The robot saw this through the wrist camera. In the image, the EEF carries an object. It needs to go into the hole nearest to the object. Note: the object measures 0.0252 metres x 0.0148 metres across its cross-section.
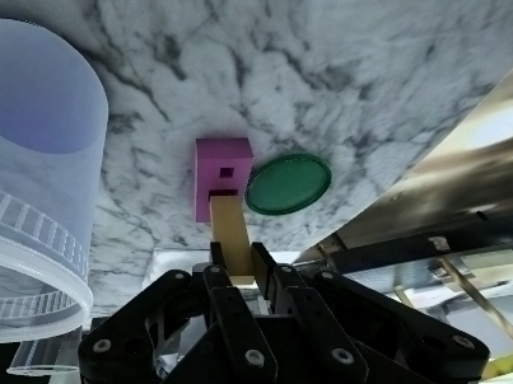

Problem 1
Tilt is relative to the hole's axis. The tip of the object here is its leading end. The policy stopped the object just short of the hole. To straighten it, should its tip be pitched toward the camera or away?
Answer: Its tip should be pitched toward the camera.
